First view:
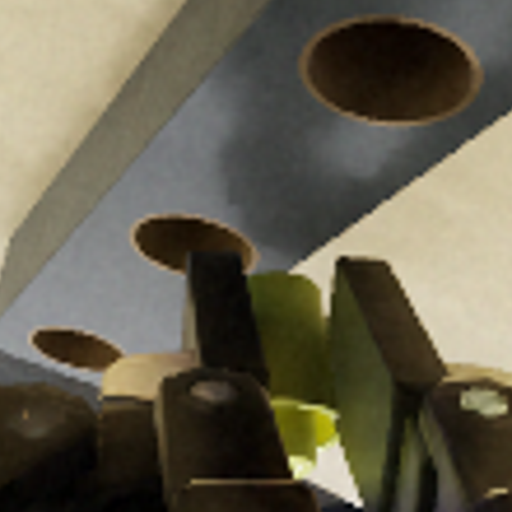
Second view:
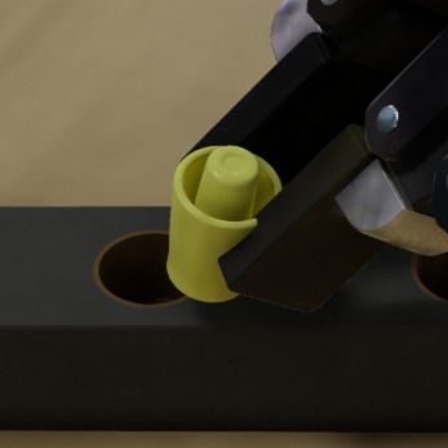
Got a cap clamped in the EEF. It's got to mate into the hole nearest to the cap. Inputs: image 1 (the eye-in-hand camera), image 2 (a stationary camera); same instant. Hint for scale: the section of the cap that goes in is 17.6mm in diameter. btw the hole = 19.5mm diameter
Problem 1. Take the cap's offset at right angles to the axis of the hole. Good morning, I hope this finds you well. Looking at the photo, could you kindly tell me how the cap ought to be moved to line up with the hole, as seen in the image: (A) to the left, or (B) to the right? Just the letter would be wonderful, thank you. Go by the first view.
A
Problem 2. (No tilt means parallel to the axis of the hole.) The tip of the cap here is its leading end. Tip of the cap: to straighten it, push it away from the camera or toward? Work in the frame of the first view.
Toward
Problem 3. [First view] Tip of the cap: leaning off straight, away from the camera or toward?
Away
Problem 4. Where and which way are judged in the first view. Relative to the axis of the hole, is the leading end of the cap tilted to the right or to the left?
left
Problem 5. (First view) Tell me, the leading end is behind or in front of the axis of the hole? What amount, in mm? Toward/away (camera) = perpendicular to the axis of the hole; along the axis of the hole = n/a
in front, 6.3 mm
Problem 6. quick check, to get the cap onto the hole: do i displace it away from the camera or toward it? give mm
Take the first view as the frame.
away from the camera, 6.3 mm
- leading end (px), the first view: (272, 297)
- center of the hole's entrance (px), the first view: (193, 248)
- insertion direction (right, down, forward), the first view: [0.24, -0.86, 0.46]
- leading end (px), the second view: (208, 269)
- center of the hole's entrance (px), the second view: (152, 268)
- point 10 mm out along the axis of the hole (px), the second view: (149, 226)
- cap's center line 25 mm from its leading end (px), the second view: (231, 175)
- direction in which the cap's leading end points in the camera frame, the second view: [-0.13, 0.66, 0.73]
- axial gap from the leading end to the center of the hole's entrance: 8.9 mm
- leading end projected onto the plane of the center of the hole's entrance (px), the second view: (209, 307)
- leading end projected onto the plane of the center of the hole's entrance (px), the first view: (281, 247)
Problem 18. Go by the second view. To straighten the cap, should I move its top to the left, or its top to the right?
Top to the left
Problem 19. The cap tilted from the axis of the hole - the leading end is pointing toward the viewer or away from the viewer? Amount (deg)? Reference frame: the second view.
away, 10 degrees
